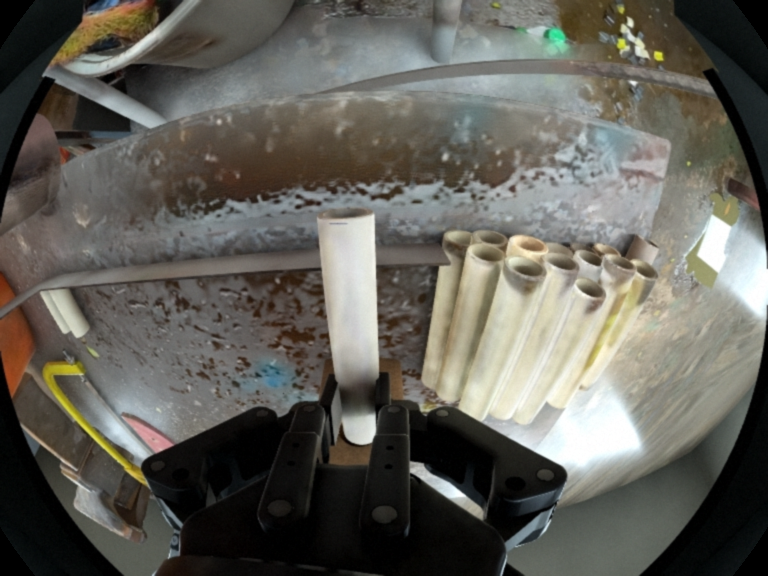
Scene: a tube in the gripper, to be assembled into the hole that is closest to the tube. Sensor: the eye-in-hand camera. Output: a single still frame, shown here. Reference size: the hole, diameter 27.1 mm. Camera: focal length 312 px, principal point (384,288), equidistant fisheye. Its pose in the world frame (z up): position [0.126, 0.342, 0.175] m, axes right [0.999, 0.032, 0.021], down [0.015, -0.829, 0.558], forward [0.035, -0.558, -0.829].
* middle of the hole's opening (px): (359,426)
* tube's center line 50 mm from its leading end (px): (356,368)
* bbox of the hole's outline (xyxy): [337, 407, 380, 446]
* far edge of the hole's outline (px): (357,406)
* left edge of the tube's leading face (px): (343,431)
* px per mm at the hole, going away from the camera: 1.5
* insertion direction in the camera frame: [-0.04, 0.69, 0.72]
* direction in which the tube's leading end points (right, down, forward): [0.02, 0.90, 0.43]
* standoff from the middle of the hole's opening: 7.8 mm
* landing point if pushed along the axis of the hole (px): (362,434)
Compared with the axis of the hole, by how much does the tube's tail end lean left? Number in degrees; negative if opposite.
0
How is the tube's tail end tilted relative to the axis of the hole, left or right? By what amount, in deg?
0 degrees
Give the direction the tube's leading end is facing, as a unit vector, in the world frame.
[0.04, -0.99, 0.14]
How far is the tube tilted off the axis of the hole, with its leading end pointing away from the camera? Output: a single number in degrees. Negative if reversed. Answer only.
-21
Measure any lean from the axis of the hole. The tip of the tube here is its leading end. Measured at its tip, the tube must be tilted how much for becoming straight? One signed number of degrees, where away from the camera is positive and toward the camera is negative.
+21°
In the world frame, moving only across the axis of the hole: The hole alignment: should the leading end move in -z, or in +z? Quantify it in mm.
-z, 5.0 mm
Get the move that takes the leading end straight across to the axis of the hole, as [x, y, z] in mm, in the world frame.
[-2.5, 1.1, -5.0]
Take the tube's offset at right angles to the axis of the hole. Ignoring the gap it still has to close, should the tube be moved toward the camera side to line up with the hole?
No
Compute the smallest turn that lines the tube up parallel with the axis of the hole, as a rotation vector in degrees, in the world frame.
[21, 1, -3]
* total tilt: 21 degrees
